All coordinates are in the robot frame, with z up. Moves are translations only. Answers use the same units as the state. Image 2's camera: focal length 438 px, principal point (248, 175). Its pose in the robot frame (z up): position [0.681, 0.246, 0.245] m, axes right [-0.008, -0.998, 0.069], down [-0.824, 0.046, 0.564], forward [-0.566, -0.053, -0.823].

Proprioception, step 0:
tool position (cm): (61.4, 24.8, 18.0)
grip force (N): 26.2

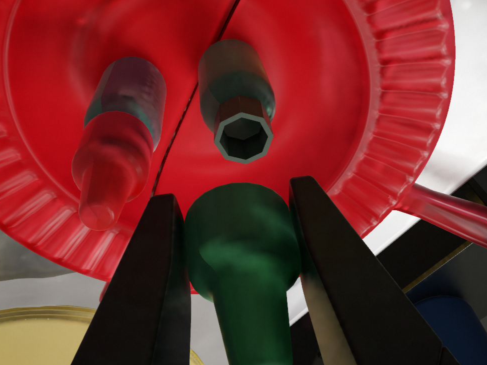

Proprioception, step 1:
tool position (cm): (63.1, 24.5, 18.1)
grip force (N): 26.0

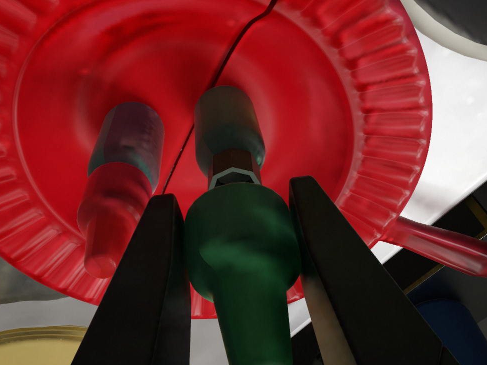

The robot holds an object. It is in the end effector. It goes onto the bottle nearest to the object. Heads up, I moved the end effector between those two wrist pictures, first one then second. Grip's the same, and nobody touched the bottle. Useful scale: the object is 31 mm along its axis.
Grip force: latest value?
26.0 N
